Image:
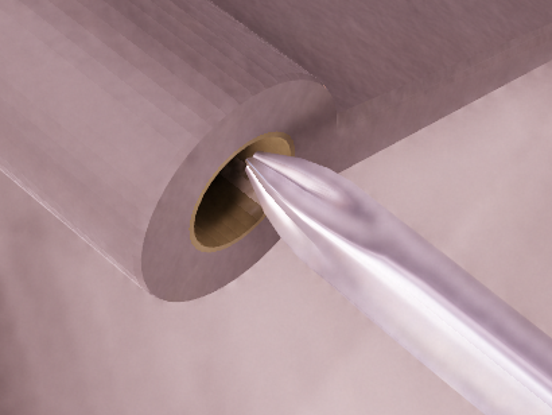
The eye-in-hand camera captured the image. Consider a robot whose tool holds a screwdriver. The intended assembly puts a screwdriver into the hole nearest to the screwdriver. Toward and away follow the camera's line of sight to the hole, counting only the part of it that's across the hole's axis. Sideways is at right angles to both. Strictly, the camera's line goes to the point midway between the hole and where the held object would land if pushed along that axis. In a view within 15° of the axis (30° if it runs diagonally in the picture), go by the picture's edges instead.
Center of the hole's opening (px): [243, 192]
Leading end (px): [251, 160]
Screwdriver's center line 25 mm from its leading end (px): [536, 389]
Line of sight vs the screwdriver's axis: 62 degrees
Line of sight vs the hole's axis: 62 degrees
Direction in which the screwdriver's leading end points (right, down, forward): [-0.76, -0.53, 0.37]
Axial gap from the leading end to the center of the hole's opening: 0 mm
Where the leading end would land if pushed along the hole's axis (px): [250, 159]
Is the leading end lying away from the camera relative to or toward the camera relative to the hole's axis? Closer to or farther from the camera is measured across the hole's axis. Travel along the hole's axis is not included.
Toward
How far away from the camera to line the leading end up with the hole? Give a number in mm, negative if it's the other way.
2
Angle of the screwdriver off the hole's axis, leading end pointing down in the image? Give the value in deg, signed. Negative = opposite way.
-1
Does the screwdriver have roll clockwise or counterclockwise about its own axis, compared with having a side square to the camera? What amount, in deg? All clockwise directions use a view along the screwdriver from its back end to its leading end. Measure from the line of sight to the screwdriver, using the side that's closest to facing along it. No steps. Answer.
Clockwise, 30 degrees
